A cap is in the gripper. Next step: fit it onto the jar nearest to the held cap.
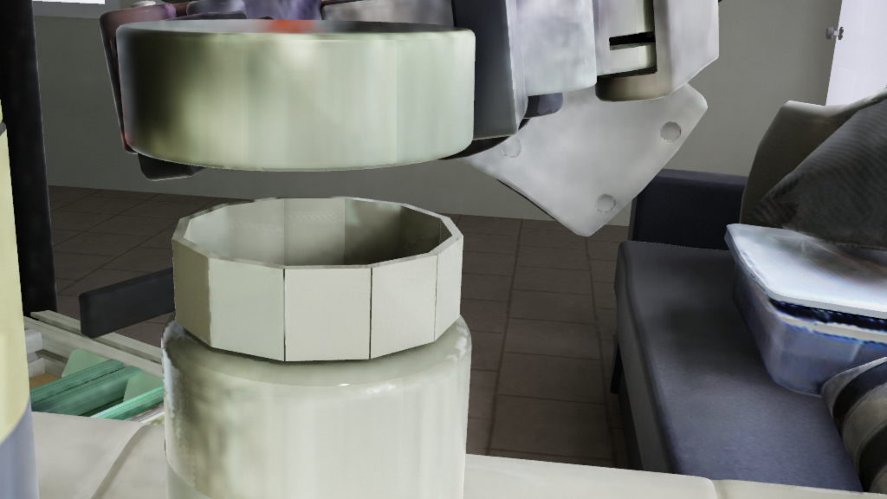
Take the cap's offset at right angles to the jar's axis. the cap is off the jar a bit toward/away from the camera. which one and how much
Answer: toward, 1 mm
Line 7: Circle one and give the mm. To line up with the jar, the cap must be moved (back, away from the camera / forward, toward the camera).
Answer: Back, away from the camera, 1 mm
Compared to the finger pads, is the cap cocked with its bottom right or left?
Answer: Left
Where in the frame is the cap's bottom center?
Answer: [303, 139]
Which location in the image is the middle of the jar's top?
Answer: [318, 227]
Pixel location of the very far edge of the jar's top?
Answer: [317, 195]
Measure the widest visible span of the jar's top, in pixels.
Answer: 287 px
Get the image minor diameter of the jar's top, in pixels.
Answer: 73 px
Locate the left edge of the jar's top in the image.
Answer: [171, 226]
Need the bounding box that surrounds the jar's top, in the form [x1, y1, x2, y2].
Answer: [172, 196, 459, 269]
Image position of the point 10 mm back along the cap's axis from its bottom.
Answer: [301, 61]
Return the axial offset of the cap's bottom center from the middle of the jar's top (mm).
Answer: 12 mm
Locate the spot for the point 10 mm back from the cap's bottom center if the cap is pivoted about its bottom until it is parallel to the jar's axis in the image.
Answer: [303, 61]
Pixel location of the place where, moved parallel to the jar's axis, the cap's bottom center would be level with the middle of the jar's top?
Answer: [303, 229]
